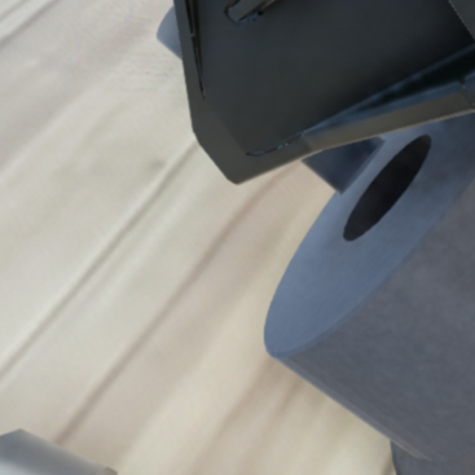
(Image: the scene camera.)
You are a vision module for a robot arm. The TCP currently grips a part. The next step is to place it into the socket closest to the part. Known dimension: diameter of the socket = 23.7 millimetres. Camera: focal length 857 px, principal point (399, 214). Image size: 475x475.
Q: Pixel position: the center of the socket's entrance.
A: (386, 187)
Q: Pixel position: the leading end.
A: (363, 167)
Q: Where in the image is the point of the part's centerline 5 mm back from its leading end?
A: (341, 149)
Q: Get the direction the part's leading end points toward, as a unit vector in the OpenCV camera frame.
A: [0.77, 0.64, 0.00]
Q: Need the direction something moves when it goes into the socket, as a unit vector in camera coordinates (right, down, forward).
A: [0.75, 0.60, 0.27]
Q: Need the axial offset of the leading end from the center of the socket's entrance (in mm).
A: 4.5 mm
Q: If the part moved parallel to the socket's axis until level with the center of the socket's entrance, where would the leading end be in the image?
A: (381, 182)
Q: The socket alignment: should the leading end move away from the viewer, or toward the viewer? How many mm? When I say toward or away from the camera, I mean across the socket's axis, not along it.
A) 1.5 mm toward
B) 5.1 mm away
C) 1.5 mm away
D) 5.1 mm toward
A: D
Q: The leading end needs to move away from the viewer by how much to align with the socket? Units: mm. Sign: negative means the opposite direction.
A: -5.1
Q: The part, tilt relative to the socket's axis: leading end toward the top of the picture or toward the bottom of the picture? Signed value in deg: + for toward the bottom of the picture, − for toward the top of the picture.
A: 1
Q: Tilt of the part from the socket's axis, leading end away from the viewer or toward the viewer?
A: Toward
